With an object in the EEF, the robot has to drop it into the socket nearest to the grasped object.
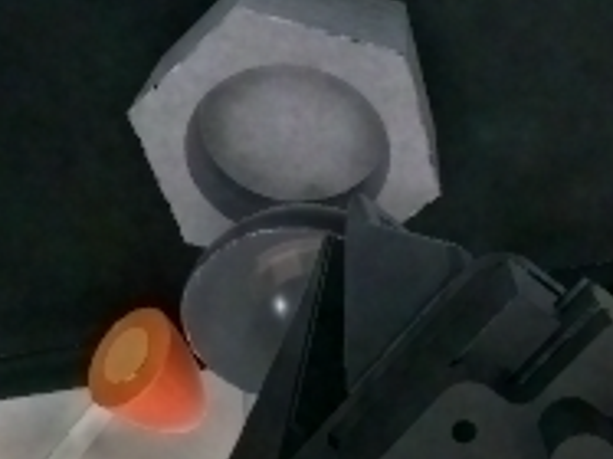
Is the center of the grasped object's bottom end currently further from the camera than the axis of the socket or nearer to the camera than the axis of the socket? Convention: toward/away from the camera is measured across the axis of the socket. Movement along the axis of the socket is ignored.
Further
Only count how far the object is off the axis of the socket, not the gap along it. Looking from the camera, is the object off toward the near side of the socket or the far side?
Far side
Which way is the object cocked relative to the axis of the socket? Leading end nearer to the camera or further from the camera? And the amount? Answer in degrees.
2 degrees nearer
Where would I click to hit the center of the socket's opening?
x=287, y=156
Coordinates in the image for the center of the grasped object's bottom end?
x=313, y=245
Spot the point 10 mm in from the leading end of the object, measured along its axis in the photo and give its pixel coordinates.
x=309, y=273
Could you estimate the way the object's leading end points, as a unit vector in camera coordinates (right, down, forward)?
[0.03, -0.53, 0.85]
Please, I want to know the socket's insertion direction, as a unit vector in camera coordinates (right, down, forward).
[0.02, -0.51, 0.86]
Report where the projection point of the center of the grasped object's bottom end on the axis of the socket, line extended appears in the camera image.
x=283, y=173
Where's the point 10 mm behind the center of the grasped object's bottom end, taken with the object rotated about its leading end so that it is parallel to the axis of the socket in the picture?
x=310, y=272
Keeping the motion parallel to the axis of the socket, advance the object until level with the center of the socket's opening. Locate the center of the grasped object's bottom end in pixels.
x=316, y=226
